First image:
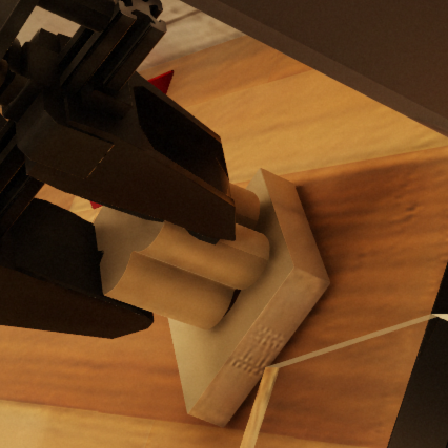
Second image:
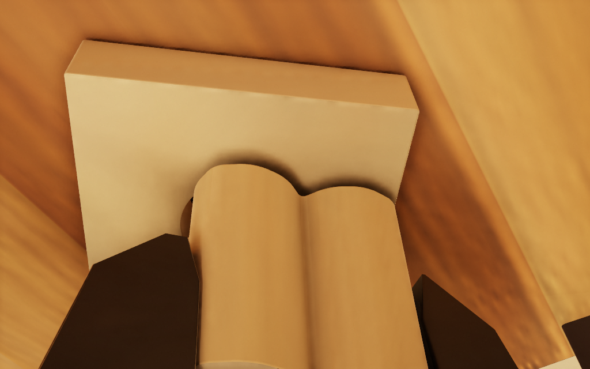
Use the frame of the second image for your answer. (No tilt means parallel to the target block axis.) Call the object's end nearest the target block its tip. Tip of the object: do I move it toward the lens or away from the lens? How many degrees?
Away from the lens, 8°
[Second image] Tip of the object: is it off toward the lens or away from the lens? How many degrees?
Toward the lens, 8°
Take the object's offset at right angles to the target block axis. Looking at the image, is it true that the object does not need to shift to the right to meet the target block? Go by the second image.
Yes
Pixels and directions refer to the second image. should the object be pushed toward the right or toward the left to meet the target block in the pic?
toward the left
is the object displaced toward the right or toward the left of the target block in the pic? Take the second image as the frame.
toward the right
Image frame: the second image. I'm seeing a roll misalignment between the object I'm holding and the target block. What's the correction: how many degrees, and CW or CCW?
11° CCW
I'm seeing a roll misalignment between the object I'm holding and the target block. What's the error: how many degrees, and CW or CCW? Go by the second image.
11° CW
